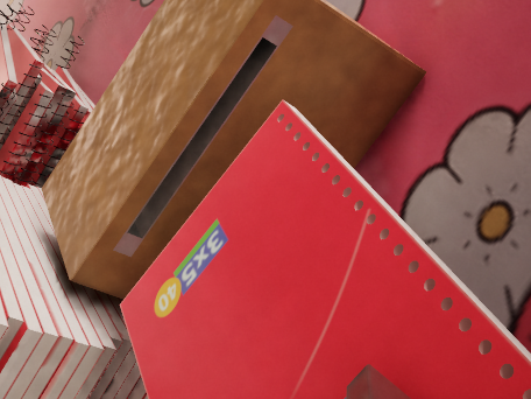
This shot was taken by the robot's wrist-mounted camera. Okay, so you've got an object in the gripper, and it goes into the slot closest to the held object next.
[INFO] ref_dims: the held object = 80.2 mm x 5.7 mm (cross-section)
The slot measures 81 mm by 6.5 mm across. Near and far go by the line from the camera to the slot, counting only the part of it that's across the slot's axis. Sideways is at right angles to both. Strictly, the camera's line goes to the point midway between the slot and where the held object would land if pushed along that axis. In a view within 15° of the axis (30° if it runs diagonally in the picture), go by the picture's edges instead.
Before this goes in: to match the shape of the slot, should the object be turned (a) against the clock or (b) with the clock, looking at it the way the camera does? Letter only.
a
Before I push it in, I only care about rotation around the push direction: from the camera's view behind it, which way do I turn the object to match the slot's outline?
Counterclockwise
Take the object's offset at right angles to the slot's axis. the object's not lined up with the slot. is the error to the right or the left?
to the left
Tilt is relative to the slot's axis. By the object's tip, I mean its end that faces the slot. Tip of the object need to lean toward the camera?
Yes
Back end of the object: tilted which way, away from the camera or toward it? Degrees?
Toward the camera, 5°
